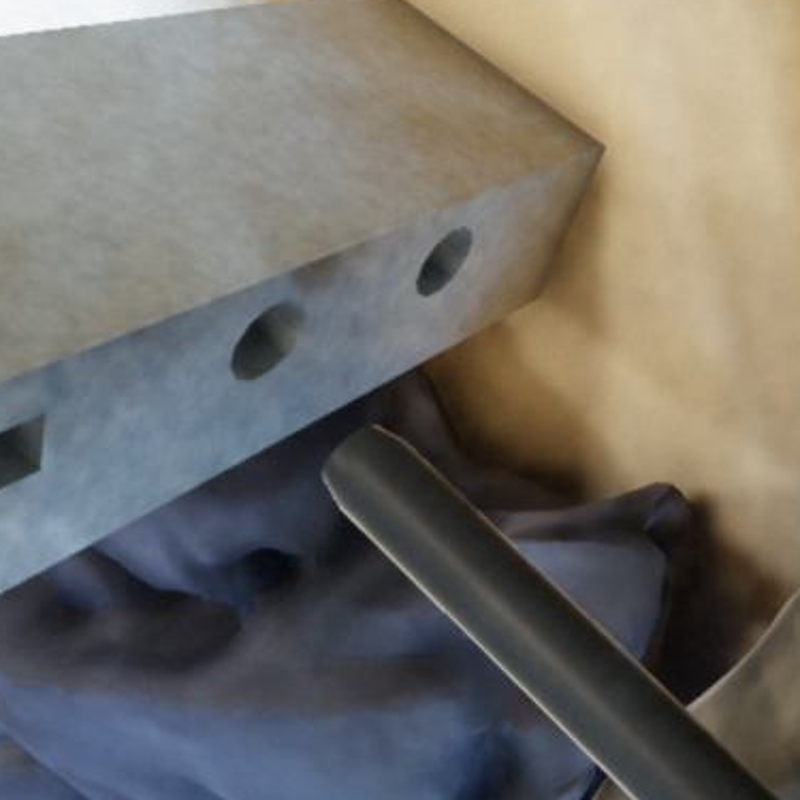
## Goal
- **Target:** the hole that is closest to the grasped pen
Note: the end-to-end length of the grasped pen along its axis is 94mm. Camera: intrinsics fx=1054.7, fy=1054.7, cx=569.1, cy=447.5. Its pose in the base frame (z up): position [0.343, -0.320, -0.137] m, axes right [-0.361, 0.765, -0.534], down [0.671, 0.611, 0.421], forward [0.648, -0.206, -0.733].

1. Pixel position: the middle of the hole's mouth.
(269, 340)
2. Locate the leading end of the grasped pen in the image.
(350, 452)
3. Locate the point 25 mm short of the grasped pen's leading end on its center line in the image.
(497, 596)
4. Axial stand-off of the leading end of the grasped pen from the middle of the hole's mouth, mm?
18.9 mm
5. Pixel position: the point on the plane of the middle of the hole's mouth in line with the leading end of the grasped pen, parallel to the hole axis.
(240, 359)
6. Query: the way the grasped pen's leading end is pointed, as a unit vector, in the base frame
[-0.04, -1.00, -0.05]
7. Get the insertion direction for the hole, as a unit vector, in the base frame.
[0.00, -1.00, 0.00]
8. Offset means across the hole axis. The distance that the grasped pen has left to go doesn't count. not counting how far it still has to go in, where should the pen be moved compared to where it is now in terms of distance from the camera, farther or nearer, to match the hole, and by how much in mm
farther, 2.3 mm
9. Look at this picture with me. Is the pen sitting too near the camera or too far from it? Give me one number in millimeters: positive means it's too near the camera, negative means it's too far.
+2.3 mm
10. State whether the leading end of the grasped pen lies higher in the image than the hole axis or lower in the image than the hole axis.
lower
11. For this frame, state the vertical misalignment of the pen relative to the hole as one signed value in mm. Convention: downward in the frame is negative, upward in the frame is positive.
-4.1 mm
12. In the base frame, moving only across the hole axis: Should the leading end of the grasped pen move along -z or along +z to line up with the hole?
-z
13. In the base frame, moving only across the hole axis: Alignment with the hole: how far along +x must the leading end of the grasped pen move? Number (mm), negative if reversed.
-1.0
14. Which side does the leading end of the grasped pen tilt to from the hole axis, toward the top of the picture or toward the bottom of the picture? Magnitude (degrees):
4° up
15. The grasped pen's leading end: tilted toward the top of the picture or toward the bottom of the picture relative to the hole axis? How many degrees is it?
4° up
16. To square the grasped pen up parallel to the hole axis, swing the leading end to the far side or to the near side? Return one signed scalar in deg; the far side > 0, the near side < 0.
0
